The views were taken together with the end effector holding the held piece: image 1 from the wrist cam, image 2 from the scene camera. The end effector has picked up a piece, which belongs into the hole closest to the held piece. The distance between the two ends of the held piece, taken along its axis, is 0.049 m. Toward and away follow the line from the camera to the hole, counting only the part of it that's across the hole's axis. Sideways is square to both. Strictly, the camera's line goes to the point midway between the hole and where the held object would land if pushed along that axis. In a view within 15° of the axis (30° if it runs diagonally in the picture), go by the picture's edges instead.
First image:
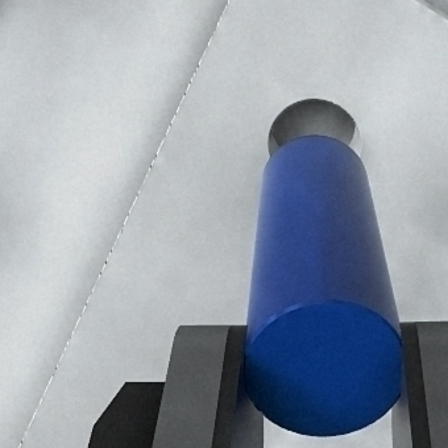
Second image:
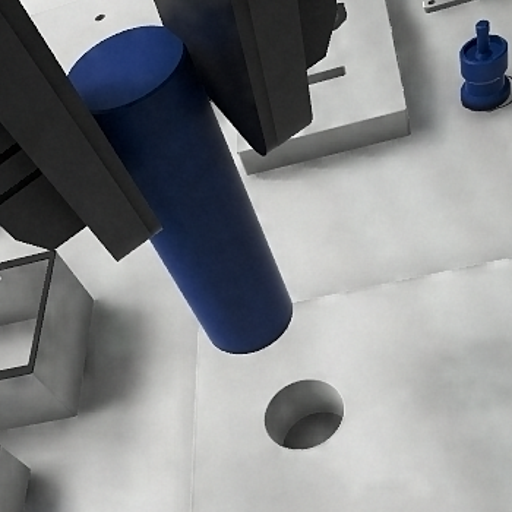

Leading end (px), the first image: (314, 185)
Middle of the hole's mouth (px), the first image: (314, 144)
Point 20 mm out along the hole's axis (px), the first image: (317, 183)
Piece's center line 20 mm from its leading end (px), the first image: (318, 243)
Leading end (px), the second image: (249, 318)
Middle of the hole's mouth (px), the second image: (303, 413)
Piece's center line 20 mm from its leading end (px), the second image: (209, 238)
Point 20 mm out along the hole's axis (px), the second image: (276, 358)
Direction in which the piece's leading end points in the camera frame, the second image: [0.26, 0.49, 0.83]
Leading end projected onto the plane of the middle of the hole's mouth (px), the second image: (293, 405)
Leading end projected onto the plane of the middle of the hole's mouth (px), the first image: (311, 127)
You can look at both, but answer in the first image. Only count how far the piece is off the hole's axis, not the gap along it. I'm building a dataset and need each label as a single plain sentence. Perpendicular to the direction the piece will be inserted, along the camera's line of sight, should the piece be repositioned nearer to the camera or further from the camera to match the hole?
It should be repositioned further from the camera.
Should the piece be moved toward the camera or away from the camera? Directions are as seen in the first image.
away from the camera
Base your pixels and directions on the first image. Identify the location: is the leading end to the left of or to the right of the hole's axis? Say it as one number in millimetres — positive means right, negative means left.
-0.4
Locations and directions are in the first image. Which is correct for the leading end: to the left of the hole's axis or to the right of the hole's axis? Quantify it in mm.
Left, 0.4 mm
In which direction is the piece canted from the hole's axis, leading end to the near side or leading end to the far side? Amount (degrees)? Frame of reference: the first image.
Near side, 0.6 deg
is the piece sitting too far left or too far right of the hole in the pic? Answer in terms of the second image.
too far left
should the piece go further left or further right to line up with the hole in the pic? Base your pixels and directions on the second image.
further right
